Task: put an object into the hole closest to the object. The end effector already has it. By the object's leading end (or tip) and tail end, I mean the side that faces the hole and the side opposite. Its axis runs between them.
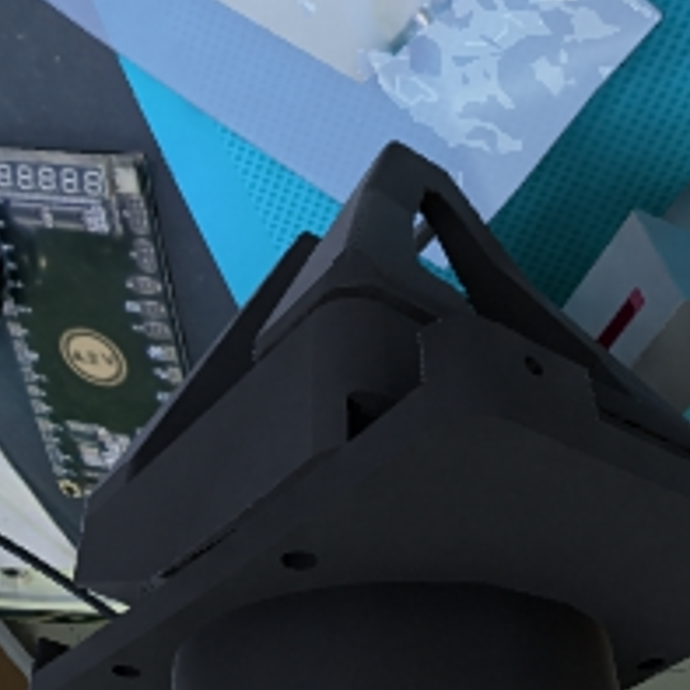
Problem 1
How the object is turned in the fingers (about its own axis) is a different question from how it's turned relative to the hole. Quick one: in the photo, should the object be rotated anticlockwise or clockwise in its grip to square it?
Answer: It should be rotated clockwise in its grip.

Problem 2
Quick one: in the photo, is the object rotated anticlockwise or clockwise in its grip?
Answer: It's rotated anticlockwise in its grip.

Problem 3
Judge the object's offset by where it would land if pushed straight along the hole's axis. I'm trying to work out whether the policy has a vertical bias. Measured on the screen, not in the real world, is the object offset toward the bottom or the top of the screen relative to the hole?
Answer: Top

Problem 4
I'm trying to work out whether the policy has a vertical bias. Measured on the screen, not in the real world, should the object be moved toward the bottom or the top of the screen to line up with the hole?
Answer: Bottom

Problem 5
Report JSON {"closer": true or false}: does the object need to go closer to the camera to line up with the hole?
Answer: {"closer": true}

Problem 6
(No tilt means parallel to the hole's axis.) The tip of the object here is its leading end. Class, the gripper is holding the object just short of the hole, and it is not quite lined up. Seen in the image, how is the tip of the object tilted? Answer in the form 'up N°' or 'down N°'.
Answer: down 10°
